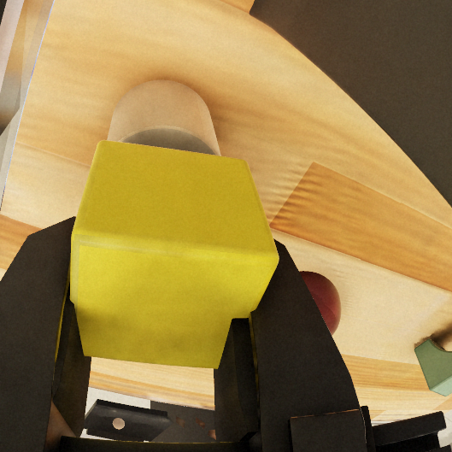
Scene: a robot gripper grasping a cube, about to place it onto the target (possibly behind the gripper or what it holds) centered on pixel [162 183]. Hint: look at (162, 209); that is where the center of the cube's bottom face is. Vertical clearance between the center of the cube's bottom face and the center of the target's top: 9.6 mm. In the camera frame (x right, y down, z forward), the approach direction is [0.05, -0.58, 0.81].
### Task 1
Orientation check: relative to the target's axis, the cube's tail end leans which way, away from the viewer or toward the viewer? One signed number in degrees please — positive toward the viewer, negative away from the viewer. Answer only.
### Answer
1

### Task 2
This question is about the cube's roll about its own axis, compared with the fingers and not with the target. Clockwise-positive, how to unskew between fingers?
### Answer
-8°

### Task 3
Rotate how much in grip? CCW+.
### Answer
+8°

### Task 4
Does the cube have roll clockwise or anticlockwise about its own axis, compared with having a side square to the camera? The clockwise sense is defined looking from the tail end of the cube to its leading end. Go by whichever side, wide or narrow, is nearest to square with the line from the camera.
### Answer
clockwise

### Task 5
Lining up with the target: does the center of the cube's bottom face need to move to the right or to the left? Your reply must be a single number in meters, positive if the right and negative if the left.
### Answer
0.000

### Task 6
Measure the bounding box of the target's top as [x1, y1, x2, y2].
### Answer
[99, 126, 225, 230]

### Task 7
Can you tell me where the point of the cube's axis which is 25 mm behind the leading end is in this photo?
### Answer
(162, 300)

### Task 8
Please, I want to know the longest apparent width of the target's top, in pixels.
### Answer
126 px

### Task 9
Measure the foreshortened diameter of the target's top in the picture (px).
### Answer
104 px

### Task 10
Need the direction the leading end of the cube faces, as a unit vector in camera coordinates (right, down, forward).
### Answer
[0.06, -0.56, 0.83]

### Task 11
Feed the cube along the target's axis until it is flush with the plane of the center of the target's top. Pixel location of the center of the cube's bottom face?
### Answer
(162, 183)

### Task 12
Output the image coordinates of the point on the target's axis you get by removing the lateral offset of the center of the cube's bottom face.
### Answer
(162, 209)
